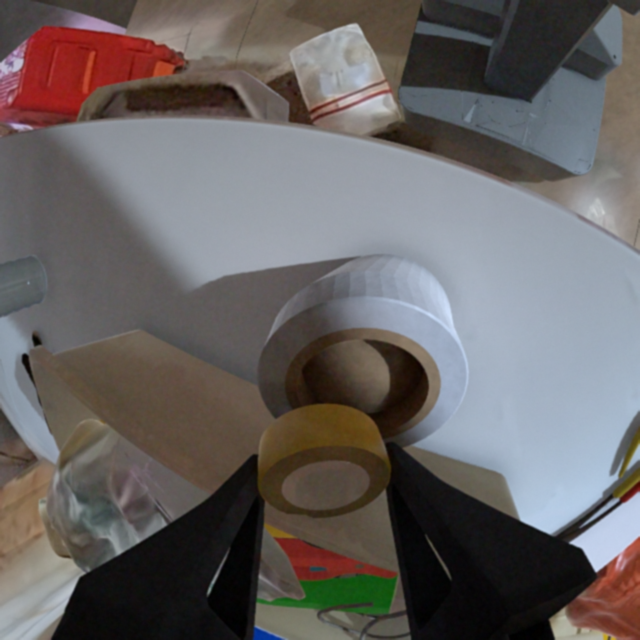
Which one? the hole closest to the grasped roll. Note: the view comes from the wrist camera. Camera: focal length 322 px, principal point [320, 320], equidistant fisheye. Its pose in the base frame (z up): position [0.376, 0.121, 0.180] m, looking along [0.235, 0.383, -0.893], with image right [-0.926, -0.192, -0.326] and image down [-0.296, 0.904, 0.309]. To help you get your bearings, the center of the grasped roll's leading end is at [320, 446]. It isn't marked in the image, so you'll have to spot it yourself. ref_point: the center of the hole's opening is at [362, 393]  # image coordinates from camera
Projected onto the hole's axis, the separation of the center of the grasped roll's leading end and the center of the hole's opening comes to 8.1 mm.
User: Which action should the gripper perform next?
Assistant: Swing the grasped roll's tail end 11.7° left and 6.1° to the far side, pivoting on its leading end. Shift the grasped roll 13.2 mm right and 20.2 mm to the near side. Then slide it straight in.
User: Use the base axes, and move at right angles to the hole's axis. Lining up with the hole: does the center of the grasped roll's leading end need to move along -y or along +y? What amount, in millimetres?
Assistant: 21.9 mm -y
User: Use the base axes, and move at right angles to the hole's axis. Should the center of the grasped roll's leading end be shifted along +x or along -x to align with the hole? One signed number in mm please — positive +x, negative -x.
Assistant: -10.2
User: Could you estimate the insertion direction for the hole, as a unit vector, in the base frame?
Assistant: [0.26, -0.17, -0.95]
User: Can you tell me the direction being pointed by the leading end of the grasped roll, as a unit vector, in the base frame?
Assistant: [0.43, -0.03, -0.90]
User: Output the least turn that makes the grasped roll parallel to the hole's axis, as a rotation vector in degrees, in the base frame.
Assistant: [-7, 10, -4]
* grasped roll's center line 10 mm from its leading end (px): [323, 467]
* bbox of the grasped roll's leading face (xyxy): [259, 401, 379, 481]
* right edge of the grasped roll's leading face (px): [378, 441]
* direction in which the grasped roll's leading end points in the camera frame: [-0.10, -0.43, 0.90]
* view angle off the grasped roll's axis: 48.4°
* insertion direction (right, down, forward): [0.10, -0.52, 0.85]
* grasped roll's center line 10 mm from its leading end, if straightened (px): [317, 469]
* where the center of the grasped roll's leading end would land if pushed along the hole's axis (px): [322, 429]
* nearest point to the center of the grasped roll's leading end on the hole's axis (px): [362, 411]
